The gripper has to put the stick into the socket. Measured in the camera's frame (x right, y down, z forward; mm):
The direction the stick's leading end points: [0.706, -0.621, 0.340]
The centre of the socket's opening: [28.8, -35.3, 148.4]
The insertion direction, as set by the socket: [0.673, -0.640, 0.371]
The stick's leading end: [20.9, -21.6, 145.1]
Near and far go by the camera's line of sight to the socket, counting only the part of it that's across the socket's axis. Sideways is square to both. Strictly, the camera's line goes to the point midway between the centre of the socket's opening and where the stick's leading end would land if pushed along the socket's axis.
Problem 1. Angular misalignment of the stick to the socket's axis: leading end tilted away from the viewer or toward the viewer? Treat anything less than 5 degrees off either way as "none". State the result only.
none
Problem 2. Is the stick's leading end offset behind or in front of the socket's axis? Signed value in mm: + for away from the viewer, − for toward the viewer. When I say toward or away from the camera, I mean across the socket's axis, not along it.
2.4
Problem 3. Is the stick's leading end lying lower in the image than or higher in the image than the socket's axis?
Lower
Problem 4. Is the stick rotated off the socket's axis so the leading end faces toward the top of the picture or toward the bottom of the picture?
Down
